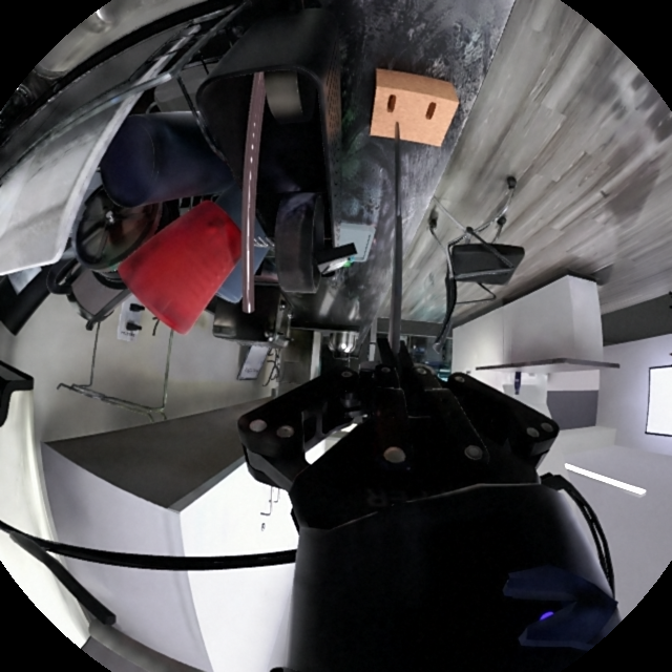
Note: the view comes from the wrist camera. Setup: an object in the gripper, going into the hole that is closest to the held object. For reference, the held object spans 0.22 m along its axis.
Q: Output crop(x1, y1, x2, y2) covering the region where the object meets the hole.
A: crop(340, 70, 450, 180)
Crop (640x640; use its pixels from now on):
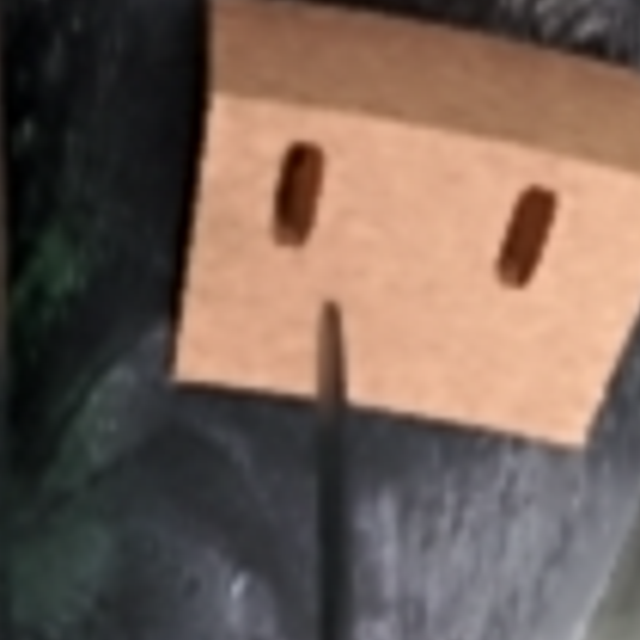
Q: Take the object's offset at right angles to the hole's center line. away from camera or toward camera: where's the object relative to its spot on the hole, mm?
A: away from camera, 3 mm
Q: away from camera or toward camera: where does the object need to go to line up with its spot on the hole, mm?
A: toward camera, 3 mm
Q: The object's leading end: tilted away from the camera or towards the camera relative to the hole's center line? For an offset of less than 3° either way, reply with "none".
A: none
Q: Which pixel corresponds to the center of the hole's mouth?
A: (297, 196)
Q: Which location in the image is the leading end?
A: (326, 313)
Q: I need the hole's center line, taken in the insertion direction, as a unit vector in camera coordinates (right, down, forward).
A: [0.09, -0.99, 0.14]
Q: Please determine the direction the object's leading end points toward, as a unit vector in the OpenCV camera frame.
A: [0.09, -0.99, 0.13]
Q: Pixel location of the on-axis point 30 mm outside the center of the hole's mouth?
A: (303, 303)
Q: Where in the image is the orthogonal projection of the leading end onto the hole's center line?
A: (302, 299)
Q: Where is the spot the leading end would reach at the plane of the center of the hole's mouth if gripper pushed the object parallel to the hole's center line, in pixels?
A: (319, 209)
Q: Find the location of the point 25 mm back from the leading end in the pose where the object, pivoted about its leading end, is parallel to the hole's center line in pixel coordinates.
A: (332, 418)
